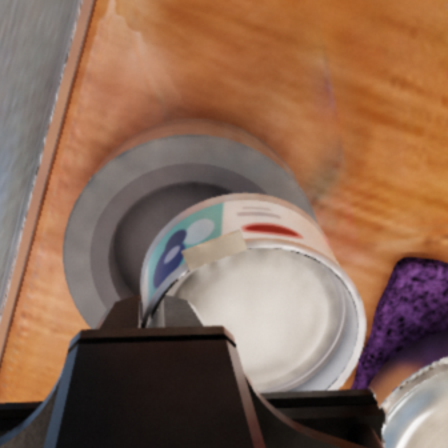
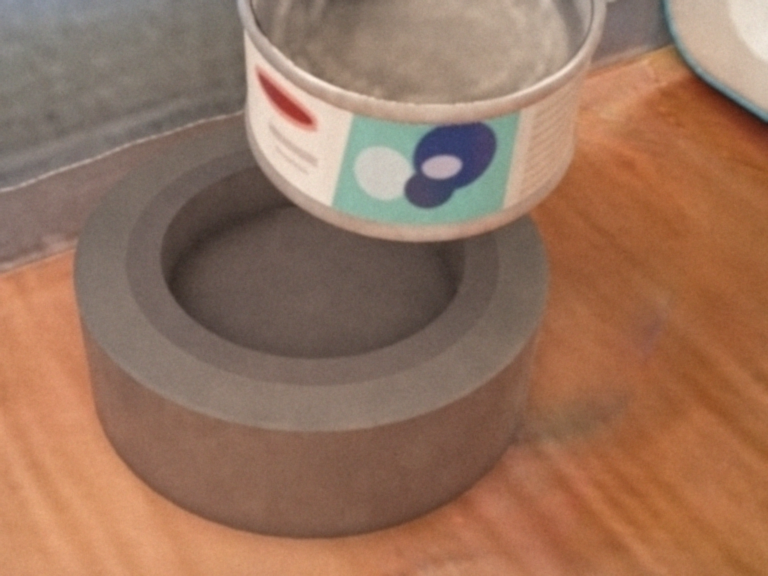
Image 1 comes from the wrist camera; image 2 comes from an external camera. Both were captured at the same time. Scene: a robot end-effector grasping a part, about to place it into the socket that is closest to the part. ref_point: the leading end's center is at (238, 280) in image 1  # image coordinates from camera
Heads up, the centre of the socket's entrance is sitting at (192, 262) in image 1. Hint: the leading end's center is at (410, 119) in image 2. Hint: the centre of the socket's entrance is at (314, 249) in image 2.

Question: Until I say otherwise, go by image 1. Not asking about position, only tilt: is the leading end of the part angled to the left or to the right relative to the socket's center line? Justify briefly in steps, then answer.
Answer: Leading end at (238, 280)
30 mm back along its center line: (253, 336)
If it were straight, that would be at (243, 326)
The difference has a component of 9.6 px to the right
At about 3.45 px/mm, that's 9.6 / 3.45 = 2.8 mm
Its rear end leans asin(2.8 / 30) = 5° that way, so its leading end points to the left
=> Left
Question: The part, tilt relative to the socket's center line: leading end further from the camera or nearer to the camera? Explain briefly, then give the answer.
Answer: Leading end at (238, 280)
30 mm back along its center line: (253, 336)
If it were straight, that would be at (243, 326)
The difference has a component of 11.8 px further from the camera
At about 3.08 px/mm, that's 11.8 / 3.08 = 3.8 mm
Its rear end leans asin(3.8 / 30) = 7° that way, so its leading end points nearer to the camera
=> Nearer
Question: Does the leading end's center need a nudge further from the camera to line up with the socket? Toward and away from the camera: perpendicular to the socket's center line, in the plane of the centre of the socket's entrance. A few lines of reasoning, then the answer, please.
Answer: Image 1: leading end at (238, 280), socket at (192, 262)
Image 2: leading end at (410, 119), socket at (314, 249)
Let g be the gap along the axis, d the offset away from image 1's camera, and s the offset to the right in image 1
s ≈ 16.7 mm
In image 1 it looks 5.2 mm out along the axis: 0.4 g + 0.91 d - 0.08 s = 5.2
In image 2 it looks 26.4 mm out along the axis: 0.76 g - 0.5 d - 0.41 s = 26.4
Solving: g = 37.6 mm, d = -9.3 mm
=> Yes
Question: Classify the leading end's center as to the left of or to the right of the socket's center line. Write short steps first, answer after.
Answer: Leading end at (238, 280), socket at (192, 262)
Gap along the axis ≈ 37.6 mm
Pushed straight in, it lands at (233, 239)
Its miss has a component of 41.8 px to the right
Scale that way ≈ 2.5 px/mm
Offset = 41.8 / 2.5 = 16.7 mm
=> Right
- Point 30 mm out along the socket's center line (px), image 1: (190, 296)
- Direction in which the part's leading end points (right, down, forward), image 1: [-0.08, -0.39, 0.92]
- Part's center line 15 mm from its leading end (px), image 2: (415, 61)
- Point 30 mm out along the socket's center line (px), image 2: (315, 138)
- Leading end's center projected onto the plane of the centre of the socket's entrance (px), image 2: (399, 260)
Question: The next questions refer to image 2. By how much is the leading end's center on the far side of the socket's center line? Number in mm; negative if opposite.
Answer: -2.4
